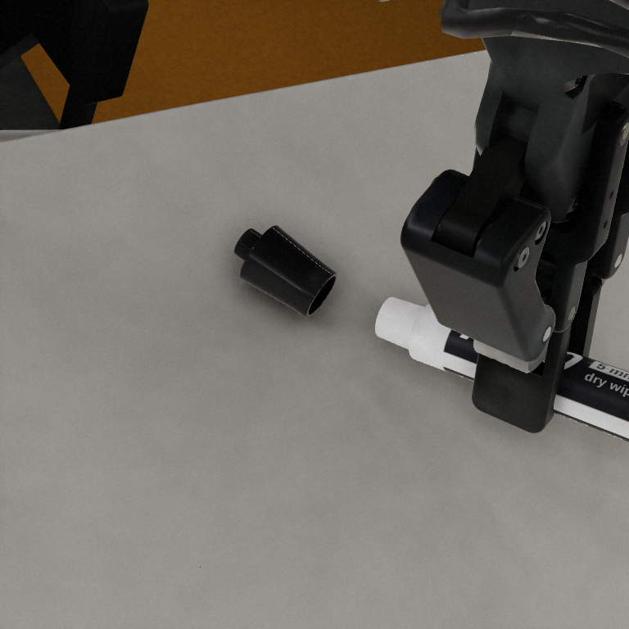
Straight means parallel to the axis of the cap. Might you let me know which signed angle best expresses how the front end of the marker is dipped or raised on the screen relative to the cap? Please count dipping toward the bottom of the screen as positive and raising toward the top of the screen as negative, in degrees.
+13°
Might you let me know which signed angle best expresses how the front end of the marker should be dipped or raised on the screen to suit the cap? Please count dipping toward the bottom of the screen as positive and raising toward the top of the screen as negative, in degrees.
-13°
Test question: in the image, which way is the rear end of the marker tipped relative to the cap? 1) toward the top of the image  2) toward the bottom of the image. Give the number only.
1
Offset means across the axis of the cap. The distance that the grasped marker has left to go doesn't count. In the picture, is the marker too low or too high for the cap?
It's too high in the picture.
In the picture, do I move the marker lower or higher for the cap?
Move it lower in the picture.
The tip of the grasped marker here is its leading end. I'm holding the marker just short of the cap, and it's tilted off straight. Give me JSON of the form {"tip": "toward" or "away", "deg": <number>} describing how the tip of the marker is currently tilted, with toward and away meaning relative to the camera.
{"tip": "away", "deg": 15}
